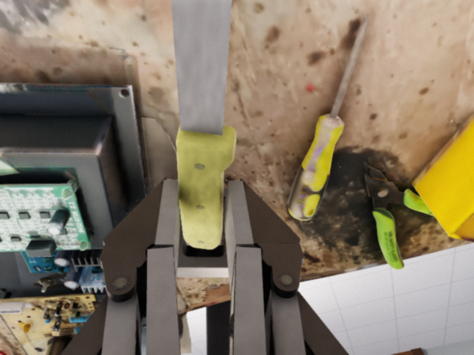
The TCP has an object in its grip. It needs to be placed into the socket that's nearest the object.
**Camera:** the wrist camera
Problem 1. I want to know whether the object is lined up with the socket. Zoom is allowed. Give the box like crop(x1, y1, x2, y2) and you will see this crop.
crop(150, 170, 250, 270)
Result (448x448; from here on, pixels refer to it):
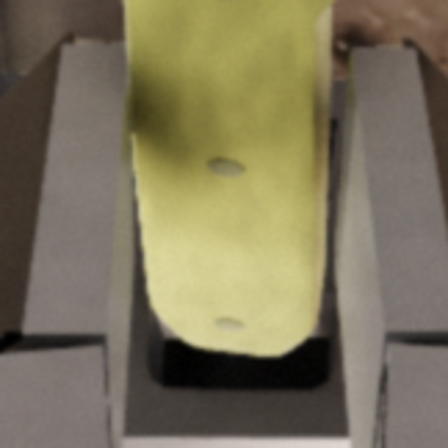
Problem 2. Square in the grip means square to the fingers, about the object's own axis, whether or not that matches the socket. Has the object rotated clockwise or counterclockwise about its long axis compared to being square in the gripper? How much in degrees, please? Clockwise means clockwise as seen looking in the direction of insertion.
clockwise, 9°
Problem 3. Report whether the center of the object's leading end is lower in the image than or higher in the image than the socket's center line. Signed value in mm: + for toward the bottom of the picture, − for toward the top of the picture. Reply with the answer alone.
0.2
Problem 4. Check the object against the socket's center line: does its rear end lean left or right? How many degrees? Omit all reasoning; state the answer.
right, 1°
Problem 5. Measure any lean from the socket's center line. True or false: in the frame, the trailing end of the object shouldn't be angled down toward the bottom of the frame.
False
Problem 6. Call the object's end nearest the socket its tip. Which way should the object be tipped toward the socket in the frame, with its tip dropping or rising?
rising
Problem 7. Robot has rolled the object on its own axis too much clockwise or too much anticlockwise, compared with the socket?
clockwise
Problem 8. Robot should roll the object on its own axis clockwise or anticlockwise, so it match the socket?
anticlockwise
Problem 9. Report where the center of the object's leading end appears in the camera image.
[238, 325]
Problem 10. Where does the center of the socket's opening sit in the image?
[242, 340]
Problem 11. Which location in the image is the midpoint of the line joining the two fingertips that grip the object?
[238, 165]
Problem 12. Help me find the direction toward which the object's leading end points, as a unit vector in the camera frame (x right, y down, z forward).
[-0.08, 0.50, 0.86]
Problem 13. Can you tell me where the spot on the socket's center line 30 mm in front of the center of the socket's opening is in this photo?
[237, 289]
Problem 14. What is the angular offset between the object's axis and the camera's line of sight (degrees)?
20°
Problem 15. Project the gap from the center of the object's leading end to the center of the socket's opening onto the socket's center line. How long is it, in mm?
Hard to tell from nearly end-on: about 2 to 25 mm. A side view would help.
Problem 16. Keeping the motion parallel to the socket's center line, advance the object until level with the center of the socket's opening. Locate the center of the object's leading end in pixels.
[240, 341]
